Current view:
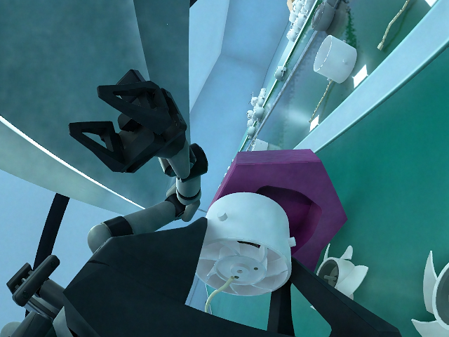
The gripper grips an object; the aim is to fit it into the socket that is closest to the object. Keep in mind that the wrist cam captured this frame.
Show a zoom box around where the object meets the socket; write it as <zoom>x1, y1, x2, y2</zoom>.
<zoom>110, 70, 350, 310</zoom>
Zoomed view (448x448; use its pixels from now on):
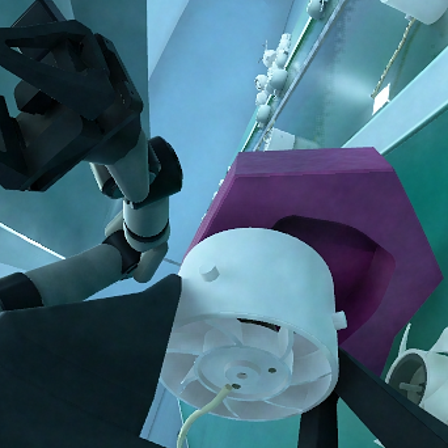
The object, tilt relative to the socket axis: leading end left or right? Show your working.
Leading end at [255, 291]
30 mm back along its center line: [243, 366]
If it were straight, that would be at [253, 357]
The difference has a component of 10.9 px left
At about 3.79 px/mm, that's 10.9 / 3.79 = 2.9 mm
Its tail end leans asin(2.9 / 30) = 6° that way, so its leading end points right
=> Right
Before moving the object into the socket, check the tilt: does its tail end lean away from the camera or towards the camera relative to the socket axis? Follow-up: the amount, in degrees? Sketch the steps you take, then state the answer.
If it were straight, the object would be seen about 36° from end-on
It's seen about 44° from end-on
Its tail end leans 44 - 36 = 8° away from the camera, so its leading end points towards the camera
=> 8° away
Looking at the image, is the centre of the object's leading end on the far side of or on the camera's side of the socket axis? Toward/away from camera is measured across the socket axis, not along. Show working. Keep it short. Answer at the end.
Leading end at [255, 291], socket at [313, 289]
Gap along the axis ≈ 6.4 mm
Pushed straight in, it lands at [255, 280]
Its miss has a component of 14.2 px towards the camera
Scale that way ≈ 2.42 px/mm
Offset = 14.2 / 2.42 = 5.9 mm
=> Camera's side
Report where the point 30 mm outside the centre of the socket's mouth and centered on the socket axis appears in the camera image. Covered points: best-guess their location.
[323, 350]
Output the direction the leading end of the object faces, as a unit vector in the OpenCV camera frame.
[0.18, -0.47, 0.87]
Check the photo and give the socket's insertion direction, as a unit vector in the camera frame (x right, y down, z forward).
[0.10, -0.35, 0.93]
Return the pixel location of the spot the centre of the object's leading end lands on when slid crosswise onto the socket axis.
[315, 300]
